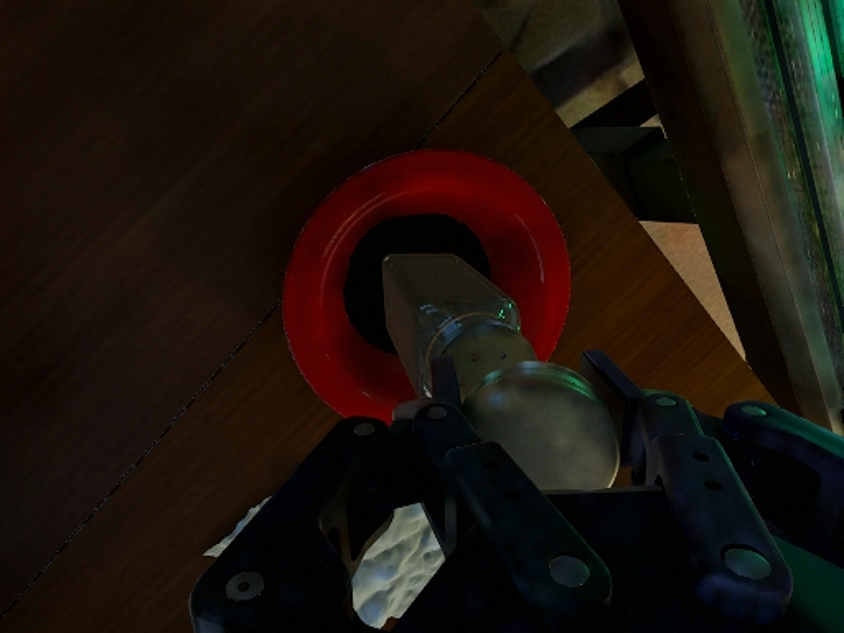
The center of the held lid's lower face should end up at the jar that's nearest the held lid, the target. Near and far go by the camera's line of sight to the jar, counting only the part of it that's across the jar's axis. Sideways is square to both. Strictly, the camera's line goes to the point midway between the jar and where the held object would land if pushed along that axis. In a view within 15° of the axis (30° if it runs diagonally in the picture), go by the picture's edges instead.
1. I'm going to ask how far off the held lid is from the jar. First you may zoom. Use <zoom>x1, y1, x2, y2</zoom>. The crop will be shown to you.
<zoom>320, 290, 640, 610</zoom>
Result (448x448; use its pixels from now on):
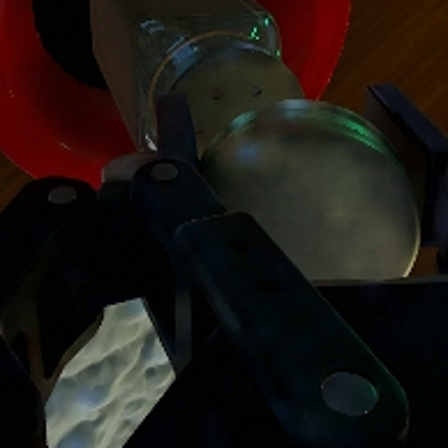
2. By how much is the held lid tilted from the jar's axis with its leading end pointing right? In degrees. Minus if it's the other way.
+11.3
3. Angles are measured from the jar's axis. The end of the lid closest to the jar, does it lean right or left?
It leans right.
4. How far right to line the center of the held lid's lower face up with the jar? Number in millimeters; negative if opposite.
+0.3
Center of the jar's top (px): [236, 126]
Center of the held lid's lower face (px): [299, 200]
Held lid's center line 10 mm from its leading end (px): [310, 228]
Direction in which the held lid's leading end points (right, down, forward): [0.00, -0.32, 0.95]
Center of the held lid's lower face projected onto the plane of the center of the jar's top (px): [235, 126]
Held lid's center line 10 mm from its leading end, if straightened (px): [323, 227]
